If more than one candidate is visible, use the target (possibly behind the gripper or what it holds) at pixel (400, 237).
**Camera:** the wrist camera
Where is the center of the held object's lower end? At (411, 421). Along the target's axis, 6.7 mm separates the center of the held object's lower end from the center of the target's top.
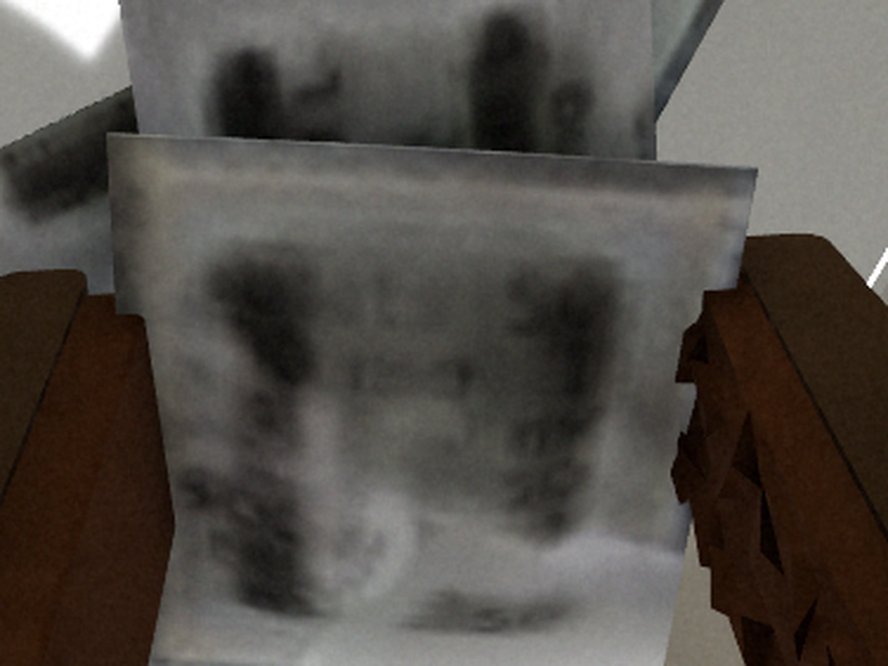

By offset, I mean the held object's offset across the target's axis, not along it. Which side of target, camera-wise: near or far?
Far.
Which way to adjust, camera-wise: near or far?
Near.
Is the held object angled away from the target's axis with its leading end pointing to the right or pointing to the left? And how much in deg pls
left, 1°
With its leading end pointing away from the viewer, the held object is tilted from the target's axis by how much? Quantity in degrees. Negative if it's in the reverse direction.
-8
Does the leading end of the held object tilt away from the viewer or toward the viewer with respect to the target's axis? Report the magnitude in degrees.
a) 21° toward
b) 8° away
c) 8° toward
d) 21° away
c
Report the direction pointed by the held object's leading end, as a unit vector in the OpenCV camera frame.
[0.01, -0.44, 0.90]
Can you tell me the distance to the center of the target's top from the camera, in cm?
7.2 cm
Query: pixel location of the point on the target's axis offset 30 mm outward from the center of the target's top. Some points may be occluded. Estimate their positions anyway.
(403, 634)
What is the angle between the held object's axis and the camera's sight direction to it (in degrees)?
39°
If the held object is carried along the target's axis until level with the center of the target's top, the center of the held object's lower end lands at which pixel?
(410, 353)
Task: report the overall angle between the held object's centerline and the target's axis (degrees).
8°
